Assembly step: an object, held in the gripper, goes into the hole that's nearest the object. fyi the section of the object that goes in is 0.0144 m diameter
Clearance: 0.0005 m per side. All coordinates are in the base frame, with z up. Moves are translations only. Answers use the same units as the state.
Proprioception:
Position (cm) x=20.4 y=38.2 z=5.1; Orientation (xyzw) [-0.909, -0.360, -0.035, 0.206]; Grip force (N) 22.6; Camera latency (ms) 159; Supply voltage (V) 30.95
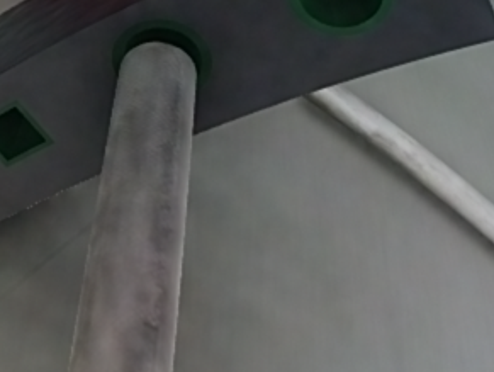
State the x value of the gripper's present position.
20.4
